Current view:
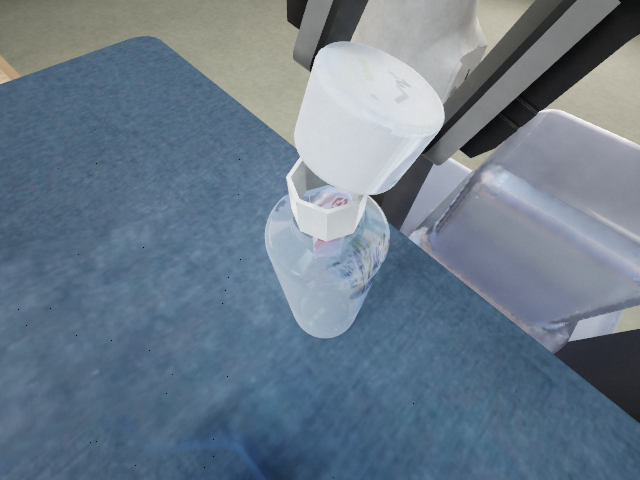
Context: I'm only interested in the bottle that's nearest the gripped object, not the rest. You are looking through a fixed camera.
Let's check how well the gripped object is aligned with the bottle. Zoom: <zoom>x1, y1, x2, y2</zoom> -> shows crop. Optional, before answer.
<zoom>270, 60, 460, 250</zoom>
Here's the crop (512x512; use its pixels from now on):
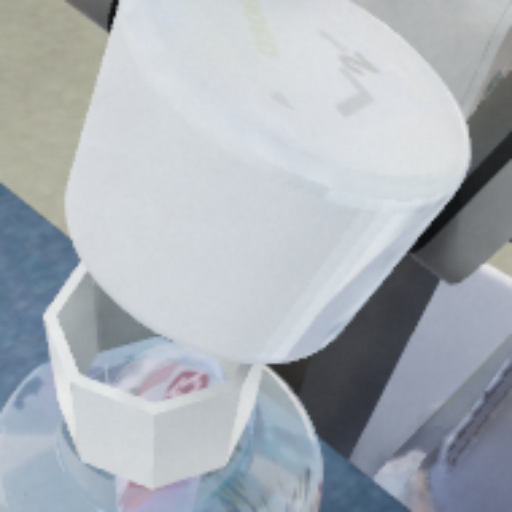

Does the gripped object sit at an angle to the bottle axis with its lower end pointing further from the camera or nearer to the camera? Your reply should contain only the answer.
nearer

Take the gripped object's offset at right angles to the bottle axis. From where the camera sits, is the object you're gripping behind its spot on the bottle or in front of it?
Behind

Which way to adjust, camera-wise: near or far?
Near.

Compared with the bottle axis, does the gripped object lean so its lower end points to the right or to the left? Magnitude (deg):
left, 18°

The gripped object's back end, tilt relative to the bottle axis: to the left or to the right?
right
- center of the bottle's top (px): (156, 317)
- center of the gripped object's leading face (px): (210, 250)
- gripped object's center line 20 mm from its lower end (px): (303, 73)
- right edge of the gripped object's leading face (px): (343, 296)
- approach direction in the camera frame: [0.00, 0.49, 0.87]
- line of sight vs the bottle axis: 42°
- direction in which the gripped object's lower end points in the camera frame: [-0.32, 0.49, 0.81]
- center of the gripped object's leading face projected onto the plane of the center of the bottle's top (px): (202, 313)
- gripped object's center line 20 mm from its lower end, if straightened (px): (232, 66)
